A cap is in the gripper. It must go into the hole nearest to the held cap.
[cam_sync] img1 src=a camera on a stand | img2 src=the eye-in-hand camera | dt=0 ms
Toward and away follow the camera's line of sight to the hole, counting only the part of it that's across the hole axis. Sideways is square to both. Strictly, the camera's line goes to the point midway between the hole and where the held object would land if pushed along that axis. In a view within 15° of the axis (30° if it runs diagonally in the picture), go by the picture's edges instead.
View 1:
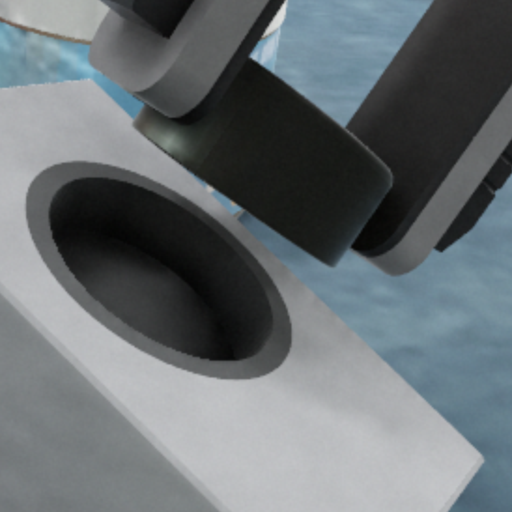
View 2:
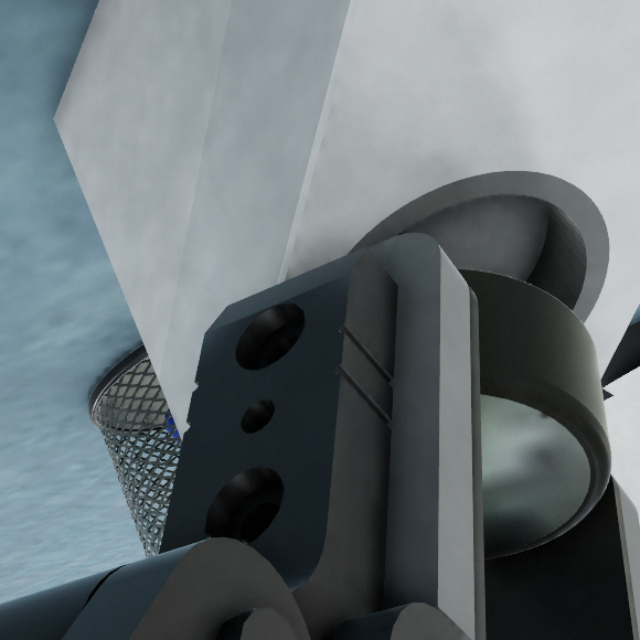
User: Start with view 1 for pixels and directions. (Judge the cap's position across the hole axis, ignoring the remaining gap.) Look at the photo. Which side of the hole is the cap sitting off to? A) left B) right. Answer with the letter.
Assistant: B
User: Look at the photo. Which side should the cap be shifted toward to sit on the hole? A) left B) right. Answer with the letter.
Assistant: A
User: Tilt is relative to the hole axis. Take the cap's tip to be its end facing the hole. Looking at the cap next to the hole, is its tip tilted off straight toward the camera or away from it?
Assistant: Its tip is tilted off toward the camera.
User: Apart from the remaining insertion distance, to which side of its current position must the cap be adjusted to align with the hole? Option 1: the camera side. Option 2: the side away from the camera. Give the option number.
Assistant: 1
